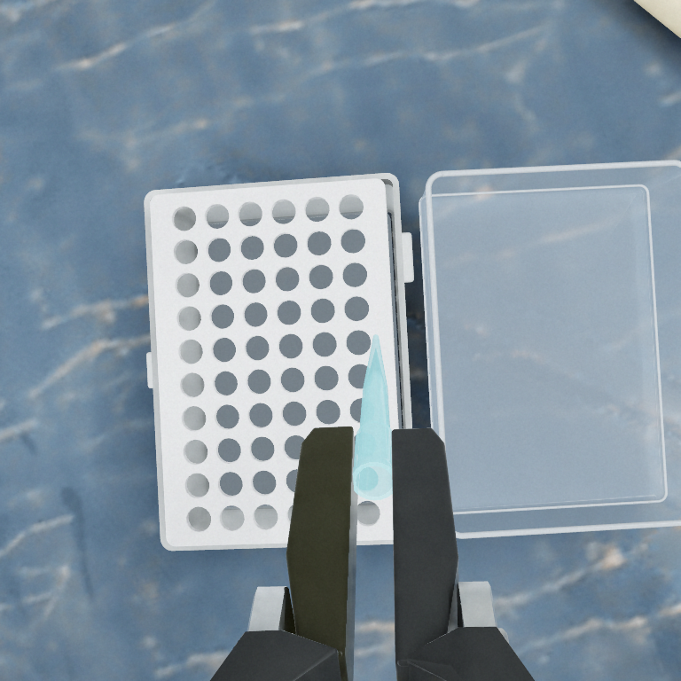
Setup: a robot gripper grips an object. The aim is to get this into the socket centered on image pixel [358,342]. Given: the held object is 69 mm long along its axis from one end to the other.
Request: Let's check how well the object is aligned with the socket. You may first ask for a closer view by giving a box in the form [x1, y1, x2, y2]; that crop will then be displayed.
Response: [330, 260, 450, 380]
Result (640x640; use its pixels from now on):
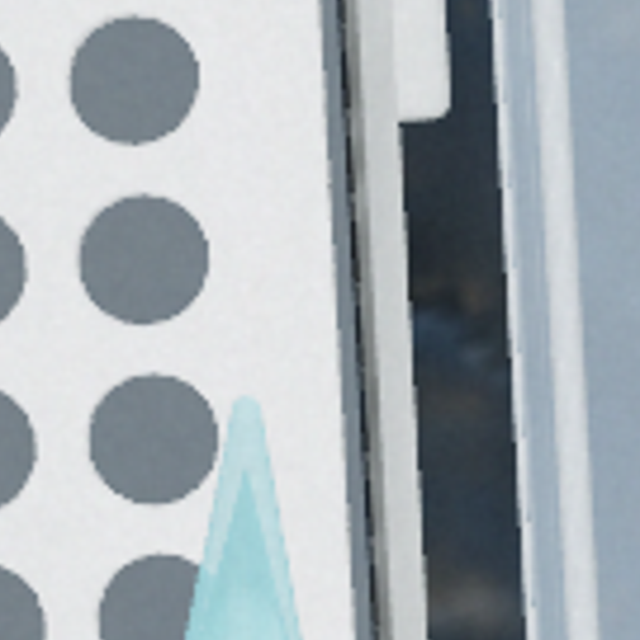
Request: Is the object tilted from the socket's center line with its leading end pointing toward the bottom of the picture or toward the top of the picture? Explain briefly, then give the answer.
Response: Leading end at (246, 409)
20 mm back along its center line: (244, 575)
If it were straight, that would be at (232, 401)
The difference has a component of 174.6 px toward the bottom of the picture
At about 20.3 px/mm, that's 174.6 / 20.3 = 8.6 mm
Its tail end leans asin(8.6 / 20) = 25° that way, so its leading end points toward the top of the picture
=> up
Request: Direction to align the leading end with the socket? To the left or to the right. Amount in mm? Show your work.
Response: Leading end at (246, 409), socket at (152, 439)
Gap along the axis ≈ 13.4 mm
Pushed straight in, it lands at (254, 413)
Its miss has a component of 102.2 px to the right
Scale that way ≈ 17.36 px/mm
Offset = 102.2 / 17.36 = 5.9 mm
=> left, 5.9 mm
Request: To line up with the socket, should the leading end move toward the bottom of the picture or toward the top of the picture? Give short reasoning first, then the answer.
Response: Leading end at (246, 409), socket at (152, 439)
Gap along the axis ≈ 13.4 mm
Pushed straight in, it lands at (254, 413)
Its miss has a component of 25.9 px toward the top of the picture
Scale that way ≈ 17.23 px/mm
Offset = 25.9 / 17.23 = 1.5 mm
=> down
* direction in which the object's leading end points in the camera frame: [0.05, -0.42, 0.91]
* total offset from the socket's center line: 6.1 mm
